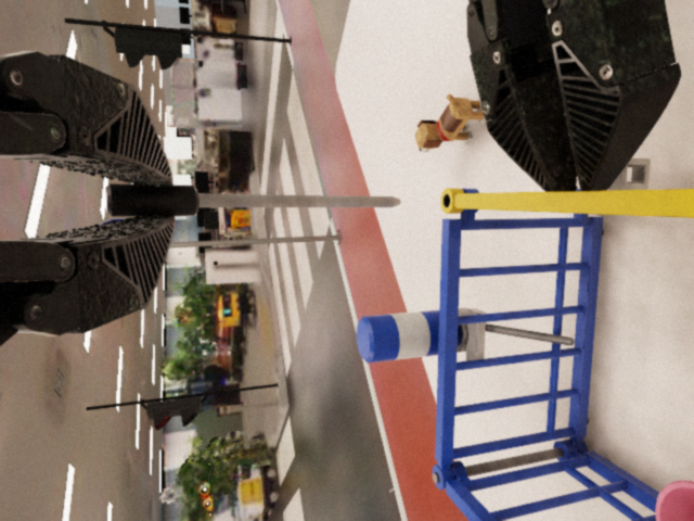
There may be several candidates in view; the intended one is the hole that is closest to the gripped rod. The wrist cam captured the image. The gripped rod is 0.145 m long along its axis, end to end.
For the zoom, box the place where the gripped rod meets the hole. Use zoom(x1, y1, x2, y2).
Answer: zoom(370, 140, 530, 300)
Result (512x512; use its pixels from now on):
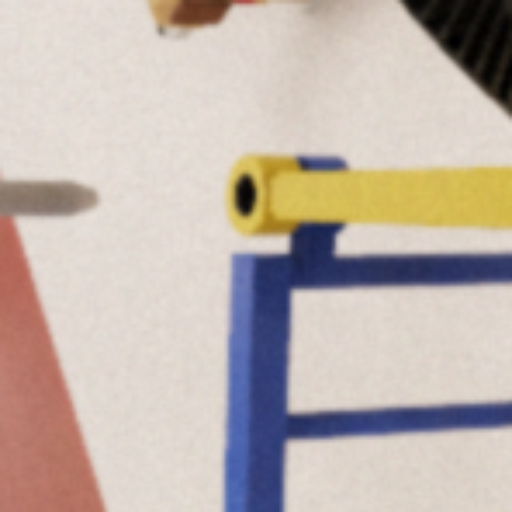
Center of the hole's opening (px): (244, 195)
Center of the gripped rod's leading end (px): (93, 199)
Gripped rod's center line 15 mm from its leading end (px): (22, 198)
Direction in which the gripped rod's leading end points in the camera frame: [0.86, -0.06, 0.51]
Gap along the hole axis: 25 mm
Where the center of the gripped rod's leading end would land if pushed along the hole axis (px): (219, 198)
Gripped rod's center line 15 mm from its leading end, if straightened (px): (12, 199)
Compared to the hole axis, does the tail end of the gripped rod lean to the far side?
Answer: No
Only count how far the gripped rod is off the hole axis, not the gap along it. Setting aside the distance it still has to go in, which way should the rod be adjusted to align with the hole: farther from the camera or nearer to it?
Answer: Nearer
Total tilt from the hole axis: 13.2 degrees
